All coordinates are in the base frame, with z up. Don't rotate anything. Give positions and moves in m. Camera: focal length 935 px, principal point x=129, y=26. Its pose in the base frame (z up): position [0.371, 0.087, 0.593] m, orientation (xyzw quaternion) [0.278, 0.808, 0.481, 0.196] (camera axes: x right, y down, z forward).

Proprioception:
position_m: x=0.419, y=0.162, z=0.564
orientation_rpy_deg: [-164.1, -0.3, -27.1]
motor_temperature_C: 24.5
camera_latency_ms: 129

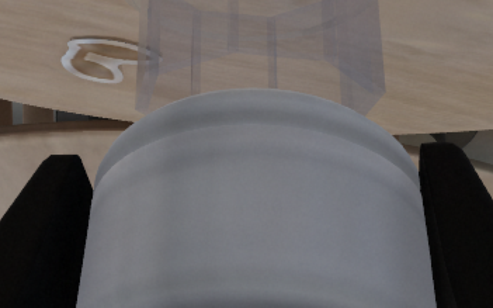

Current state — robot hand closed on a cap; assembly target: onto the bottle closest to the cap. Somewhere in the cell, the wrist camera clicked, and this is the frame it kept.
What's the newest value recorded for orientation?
[-164.1, -0.3, -27.1]
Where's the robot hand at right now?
x=0.419, y=0.162, z=0.564
